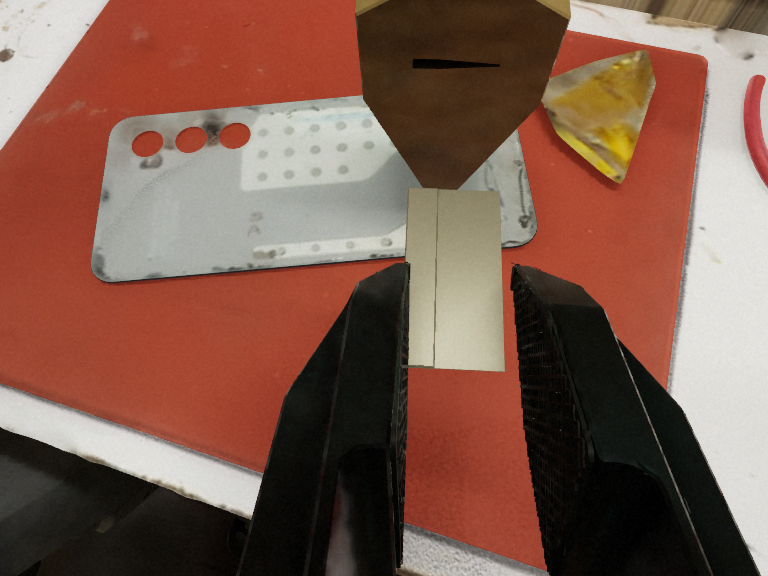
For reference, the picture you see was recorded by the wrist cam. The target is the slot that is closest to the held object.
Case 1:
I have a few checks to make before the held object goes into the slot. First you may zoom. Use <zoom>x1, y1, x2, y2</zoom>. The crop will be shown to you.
<zoom>170, 20, 630, 480</zoom>
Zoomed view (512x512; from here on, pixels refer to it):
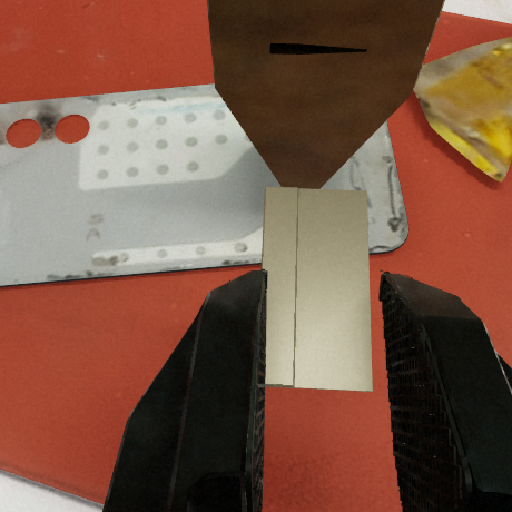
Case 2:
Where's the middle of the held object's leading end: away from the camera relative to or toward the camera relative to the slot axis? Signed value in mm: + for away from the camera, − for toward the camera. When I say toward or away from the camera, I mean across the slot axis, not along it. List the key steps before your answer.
Leading end at [315, 189], slot at [318, 49]
Gap along the axis ≈ 36.6 mm
Pushed straight in, it lands at [317, 43]
Its miss has a component of 6.3 px toward the camera
Scale that way ≈ 3.55 px/mm
Offset = 6.3 / 3.55 = 1.8 mm
=> -1.8
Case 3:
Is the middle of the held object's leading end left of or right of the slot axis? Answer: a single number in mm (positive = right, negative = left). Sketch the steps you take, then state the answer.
Leading end at [315, 189], slot at [318, 49]
Gap along the axis ≈ 36.6 mm
Pushed straight in, it lands at [317, 43]
Its miss has a component of 1.0 px left
Scale that way ≈ 4.67 px/mm
Offset = 1.0 / 4.67 = 0.2 mm
=> -0.2
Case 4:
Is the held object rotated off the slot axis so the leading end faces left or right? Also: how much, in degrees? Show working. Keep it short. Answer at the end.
Leading end at [315, 189]
30 mm back along its center line: [314, 337]
If it were straight, that would be at [313, 338]
The difference has a component of 0.3 px right
At about 5.83 px/mm, that's 0.3 / 5.83 = 0.1 mm
Its back end leans asin(0.1 / 30) = 0° that way
=> 0°
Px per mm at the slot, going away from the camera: 3.5
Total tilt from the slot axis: 0°
